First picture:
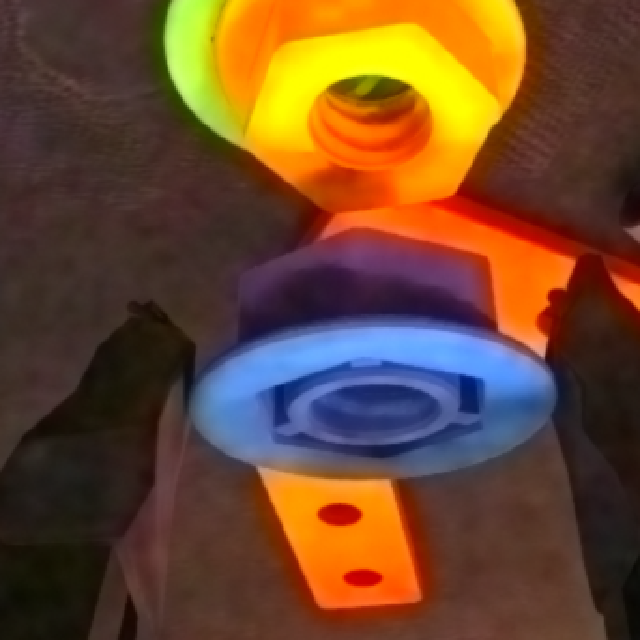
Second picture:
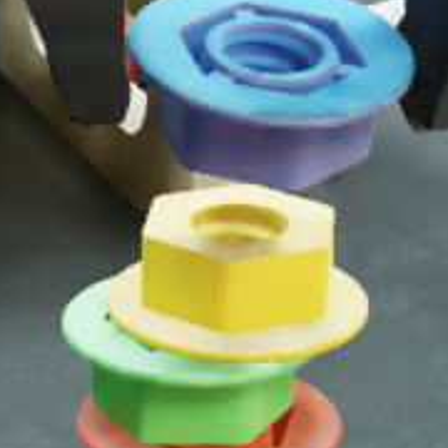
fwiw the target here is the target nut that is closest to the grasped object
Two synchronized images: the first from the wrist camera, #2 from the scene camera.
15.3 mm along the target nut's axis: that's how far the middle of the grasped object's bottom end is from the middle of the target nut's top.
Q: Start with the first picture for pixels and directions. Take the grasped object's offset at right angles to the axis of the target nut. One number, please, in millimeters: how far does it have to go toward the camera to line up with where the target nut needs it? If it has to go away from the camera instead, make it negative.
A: +9.6 mm
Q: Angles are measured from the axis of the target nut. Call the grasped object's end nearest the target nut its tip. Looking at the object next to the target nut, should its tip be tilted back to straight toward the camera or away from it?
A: Its tip should be tilted back away from the camera.
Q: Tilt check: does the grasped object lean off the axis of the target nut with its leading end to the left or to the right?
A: Left
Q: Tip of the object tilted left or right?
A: Left
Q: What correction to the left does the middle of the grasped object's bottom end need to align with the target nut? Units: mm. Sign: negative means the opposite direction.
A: -0.2
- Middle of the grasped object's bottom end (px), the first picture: (368, 300)
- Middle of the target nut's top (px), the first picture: (369, 125)
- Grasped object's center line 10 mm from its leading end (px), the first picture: (372, 392)
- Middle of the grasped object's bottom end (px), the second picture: (260, 134)
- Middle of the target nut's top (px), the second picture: (239, 220)
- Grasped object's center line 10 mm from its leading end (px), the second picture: (269, 63)
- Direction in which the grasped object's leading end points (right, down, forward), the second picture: [-0.09, 0.84, 0.54]
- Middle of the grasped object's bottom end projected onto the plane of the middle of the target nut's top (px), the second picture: (256, 248)
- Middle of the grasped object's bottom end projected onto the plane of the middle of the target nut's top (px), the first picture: (368, 192)
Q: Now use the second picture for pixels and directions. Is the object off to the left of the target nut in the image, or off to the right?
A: It's off to the right.
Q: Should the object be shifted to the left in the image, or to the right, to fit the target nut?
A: It should be shifted to the left.
